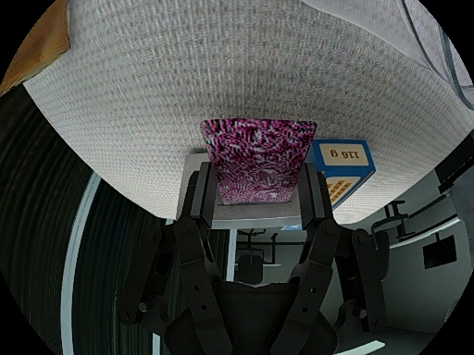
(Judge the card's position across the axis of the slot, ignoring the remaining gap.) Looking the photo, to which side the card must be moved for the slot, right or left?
Left

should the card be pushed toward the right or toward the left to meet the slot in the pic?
toward the left

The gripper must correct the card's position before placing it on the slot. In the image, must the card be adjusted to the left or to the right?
To the left

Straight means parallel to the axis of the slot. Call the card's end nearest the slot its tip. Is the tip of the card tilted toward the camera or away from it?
toward
